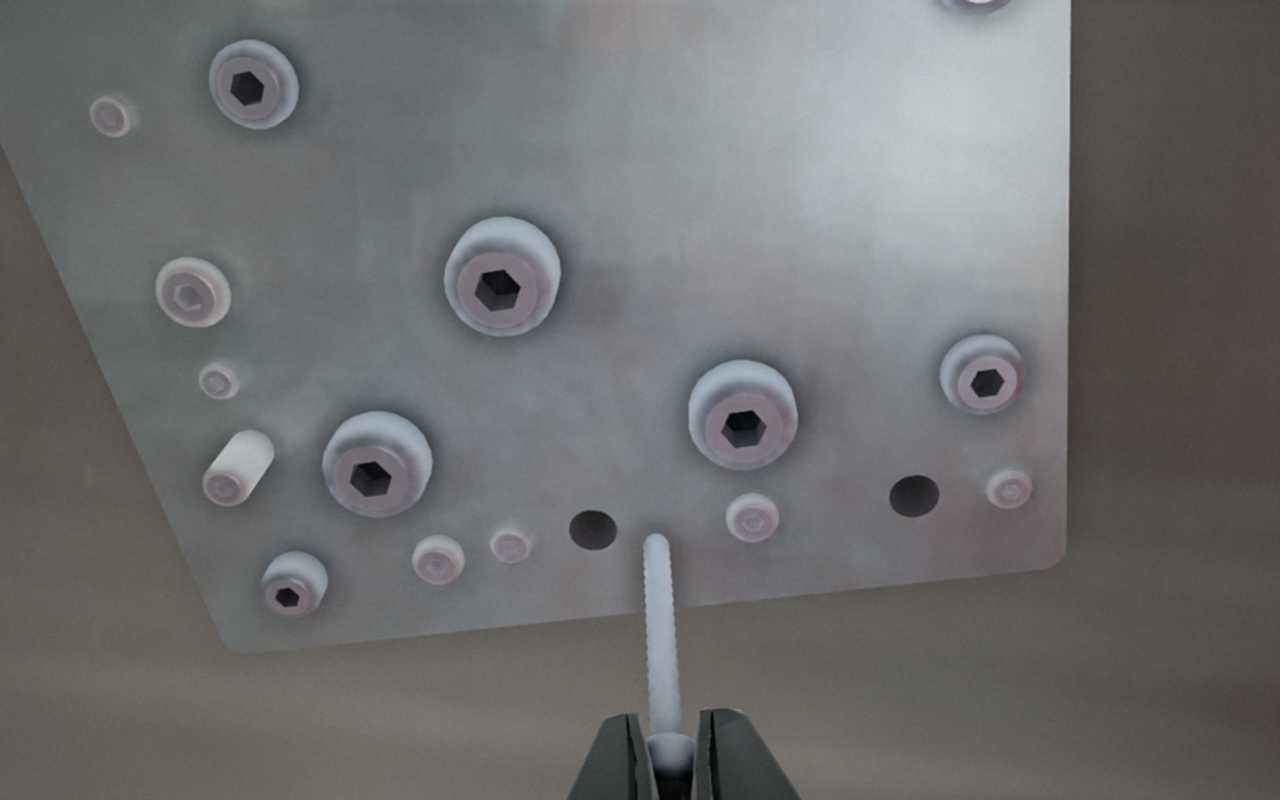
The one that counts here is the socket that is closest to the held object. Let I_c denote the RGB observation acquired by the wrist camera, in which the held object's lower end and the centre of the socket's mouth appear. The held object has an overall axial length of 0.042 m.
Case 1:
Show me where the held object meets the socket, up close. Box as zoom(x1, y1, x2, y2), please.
zoom(460, 430, 790, 760)
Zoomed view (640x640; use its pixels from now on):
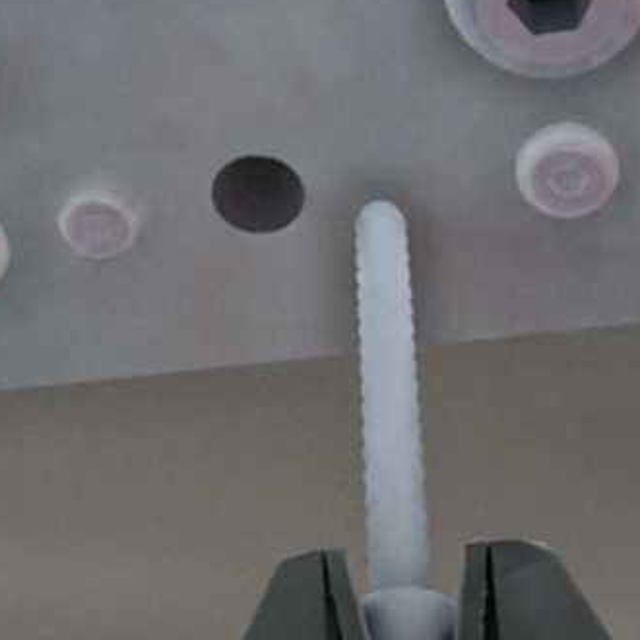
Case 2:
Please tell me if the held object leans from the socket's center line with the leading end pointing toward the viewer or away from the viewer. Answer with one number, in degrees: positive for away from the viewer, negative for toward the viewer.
1
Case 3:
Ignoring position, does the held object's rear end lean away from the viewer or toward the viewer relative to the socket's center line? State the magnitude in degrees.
toward, 1°
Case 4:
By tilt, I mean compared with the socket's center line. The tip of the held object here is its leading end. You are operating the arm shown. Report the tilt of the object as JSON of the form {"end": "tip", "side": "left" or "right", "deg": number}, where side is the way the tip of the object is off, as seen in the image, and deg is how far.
{"end": "tip", "side": "left", "deg": 3}
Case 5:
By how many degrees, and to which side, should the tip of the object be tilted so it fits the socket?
3° to the right
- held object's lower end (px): [380, 218]
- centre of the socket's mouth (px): [258, 194]
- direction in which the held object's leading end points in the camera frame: [-0.02, -0.44, 0.90]
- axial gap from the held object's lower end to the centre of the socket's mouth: 2.0 mm
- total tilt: 3°
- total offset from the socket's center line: 8.1 mm
